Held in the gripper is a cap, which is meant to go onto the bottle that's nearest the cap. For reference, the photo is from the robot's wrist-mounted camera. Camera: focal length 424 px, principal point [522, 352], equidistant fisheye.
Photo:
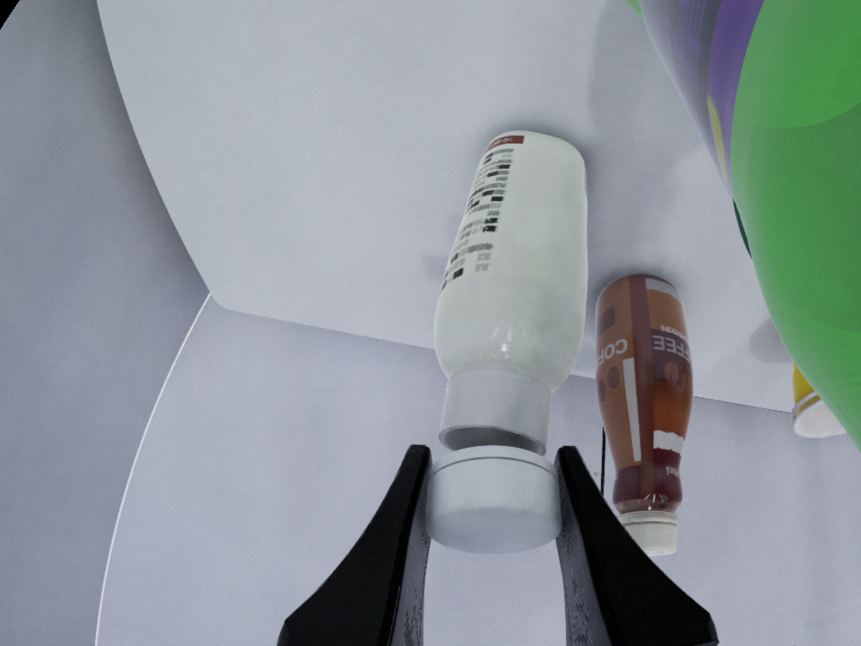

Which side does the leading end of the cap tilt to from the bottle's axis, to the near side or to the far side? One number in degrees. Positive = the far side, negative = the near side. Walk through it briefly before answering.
Leading end at [493, 481]
10 mm back along its center line: [493, 511]
If it were straight, that would be at [488, 513]
The difference has a component of 1.6 px to the near side
At about 0.6 px/mm, that's 1.6 / 0.6 = 2.7 mm
Its tail end leans asin(2.7 / 10) = 16° that way, so its leading end points to the far side
Answer: +16
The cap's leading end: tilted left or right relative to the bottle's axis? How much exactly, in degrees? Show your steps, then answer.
Leading end at [493, 481]
10 mm back along its center line: [493, 511]
If it were straight, that would be at [488, 513]
The difference has a component of 3.9 px right
At about 3.46 px/mm, that's 3.9 / 3.46 = 1.1 mm
Its tail end leans asin(1.1 / 10) = 6° that way, so its leading end points left
Answer: left, 6°
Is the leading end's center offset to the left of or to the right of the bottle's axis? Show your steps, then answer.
Leading end at [493, 481], bottle at [491, 446]
Gap along the axis ≈ 10.6 mm
Pushed straight on, it lands at [497, 448]
Its miss has a component of 5.7 px right
Scale that way ≈ 3.26 px/mm
Offset = 5.7 / 3.26 = 1.7 mm
Answer: right
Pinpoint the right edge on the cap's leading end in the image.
[556, 482]
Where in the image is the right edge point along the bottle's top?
[546, 453]
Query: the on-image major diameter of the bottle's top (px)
109 px
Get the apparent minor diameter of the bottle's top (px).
36 px
